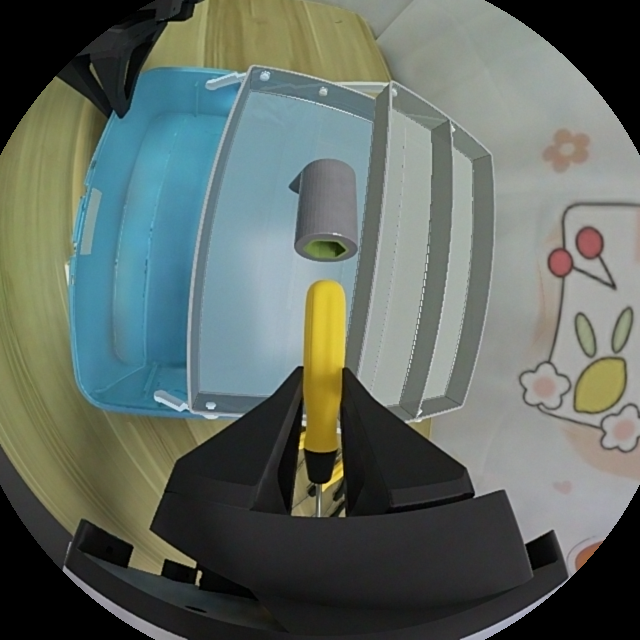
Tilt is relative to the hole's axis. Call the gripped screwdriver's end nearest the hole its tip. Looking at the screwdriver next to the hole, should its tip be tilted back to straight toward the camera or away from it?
Its tip should be tilted back away from the camera.
